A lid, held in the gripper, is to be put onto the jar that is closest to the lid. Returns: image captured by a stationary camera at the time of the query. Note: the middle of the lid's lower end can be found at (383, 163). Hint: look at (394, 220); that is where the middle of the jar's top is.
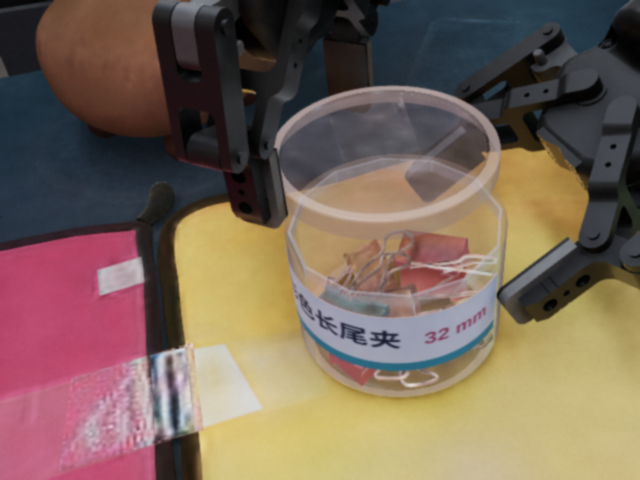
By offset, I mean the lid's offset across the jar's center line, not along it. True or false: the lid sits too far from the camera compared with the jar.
True
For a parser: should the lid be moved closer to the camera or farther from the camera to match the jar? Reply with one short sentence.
It should be moved closer to the camera.
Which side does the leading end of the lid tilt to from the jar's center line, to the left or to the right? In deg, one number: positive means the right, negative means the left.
0
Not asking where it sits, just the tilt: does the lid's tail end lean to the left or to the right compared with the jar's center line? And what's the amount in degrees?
0°
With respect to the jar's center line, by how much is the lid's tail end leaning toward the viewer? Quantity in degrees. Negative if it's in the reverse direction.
+1
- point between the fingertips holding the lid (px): (312, 168)
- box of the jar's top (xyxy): [290, 158, 502, 296]
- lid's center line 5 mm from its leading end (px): (383, 154)
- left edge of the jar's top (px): (289, 225)
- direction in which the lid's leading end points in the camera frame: [0.09, 0.74, 0.67]
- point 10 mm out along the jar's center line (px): (393, 202)
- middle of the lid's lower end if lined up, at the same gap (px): (393, 197)
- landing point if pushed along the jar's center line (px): (384, 186)
